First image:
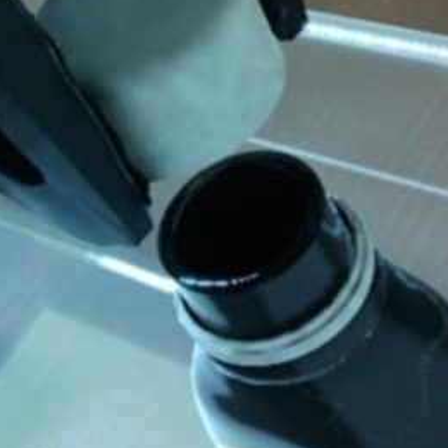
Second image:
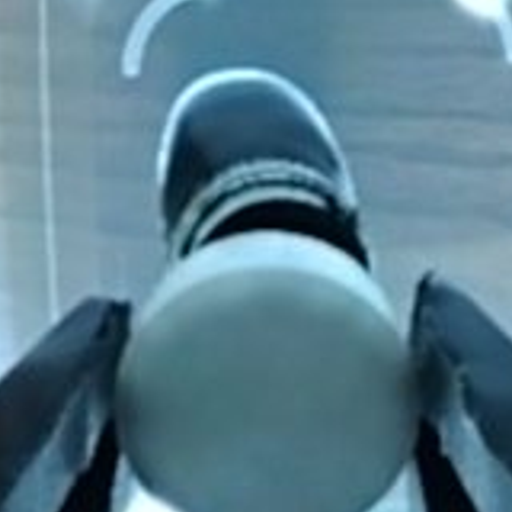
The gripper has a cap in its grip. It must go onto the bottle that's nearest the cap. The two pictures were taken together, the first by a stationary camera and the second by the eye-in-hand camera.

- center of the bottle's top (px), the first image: (237, 217)
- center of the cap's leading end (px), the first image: (174, 97)
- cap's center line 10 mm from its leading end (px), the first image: (147, 41)
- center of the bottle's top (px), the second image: (280, 290)
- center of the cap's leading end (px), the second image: (267, 365)
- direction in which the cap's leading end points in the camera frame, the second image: [0.03, 0.05, 1.00]
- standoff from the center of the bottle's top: 20.6 mm
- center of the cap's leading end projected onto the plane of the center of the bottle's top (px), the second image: (255, 312)
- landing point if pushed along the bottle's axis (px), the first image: (233, 194)

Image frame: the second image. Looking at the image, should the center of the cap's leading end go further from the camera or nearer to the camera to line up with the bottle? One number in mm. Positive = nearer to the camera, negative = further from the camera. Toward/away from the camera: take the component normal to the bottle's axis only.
2.1

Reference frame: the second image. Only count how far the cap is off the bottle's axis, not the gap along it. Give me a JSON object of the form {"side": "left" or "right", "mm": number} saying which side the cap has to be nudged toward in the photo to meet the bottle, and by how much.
{"side": "right", "mm": 3.9}

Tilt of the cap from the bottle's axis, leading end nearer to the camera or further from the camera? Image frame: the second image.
further

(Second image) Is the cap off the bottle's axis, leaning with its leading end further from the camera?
yes

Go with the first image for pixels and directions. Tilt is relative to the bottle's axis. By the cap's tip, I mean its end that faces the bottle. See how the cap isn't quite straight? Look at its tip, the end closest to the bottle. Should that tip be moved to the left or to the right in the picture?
Right

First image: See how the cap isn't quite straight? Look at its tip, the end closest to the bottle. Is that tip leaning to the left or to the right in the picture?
Left
